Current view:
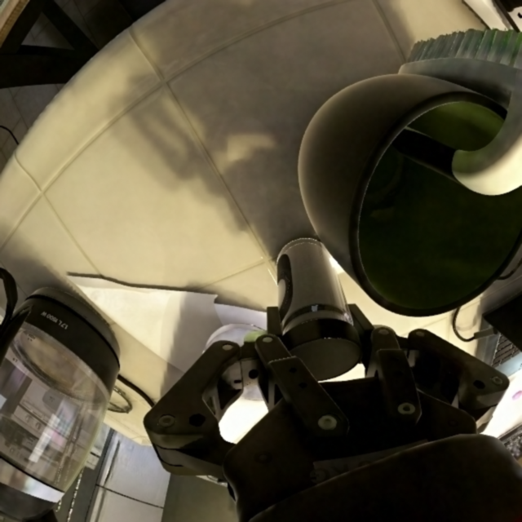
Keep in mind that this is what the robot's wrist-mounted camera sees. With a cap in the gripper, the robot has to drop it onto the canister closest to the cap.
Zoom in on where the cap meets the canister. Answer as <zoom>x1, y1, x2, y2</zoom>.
<zoom>270, 260, 390, 380</zoom>
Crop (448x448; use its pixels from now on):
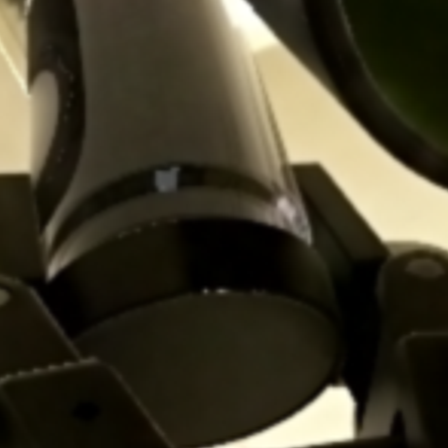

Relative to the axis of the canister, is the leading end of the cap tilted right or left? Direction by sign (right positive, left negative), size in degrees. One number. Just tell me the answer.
-1

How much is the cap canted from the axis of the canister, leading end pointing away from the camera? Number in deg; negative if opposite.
-5

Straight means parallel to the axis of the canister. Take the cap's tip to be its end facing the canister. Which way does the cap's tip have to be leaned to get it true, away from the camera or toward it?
Away
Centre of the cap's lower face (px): [180, 315]
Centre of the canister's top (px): [176, 280]
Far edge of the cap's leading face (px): [191, 389]
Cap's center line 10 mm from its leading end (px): [190, 372]
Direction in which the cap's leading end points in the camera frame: [0.00, -0.60, 0.80]
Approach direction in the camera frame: [0.03, -0.53, 0.85]
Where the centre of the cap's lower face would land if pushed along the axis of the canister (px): [175, 281]
